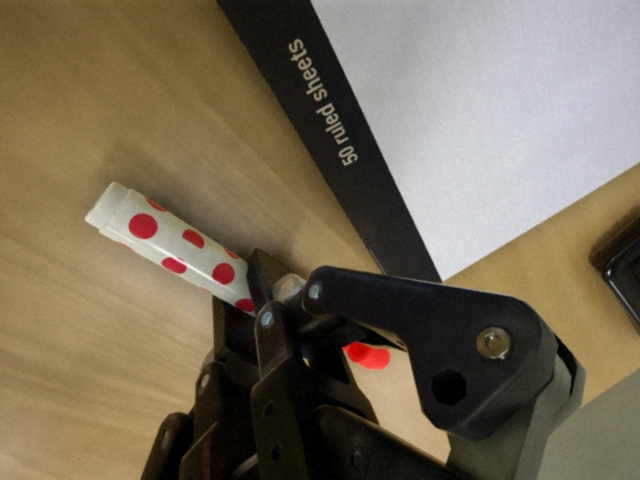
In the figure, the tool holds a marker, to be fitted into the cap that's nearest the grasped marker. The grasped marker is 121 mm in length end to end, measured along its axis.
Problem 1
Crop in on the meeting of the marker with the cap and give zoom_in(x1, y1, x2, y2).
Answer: zoom_in(290, 310, 390, 410)
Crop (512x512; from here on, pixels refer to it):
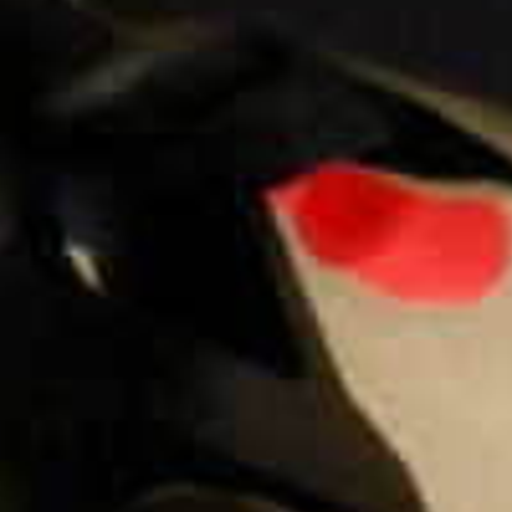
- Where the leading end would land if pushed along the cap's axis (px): (360, 232)
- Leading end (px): (283, 186)
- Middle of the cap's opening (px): (356, 181)
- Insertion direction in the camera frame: [0.68, 0.53, 0.51]
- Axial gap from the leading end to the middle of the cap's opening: 11.9 mm

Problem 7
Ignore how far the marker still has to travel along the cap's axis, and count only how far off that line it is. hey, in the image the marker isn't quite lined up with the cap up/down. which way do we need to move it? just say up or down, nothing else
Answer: up

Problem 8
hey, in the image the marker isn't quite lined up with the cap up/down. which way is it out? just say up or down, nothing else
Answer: down
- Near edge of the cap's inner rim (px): (399, 206)

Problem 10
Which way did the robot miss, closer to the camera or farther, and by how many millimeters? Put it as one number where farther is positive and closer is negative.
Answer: -3.7 mm
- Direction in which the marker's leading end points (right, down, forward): [0.67, 0.53, 0.51]
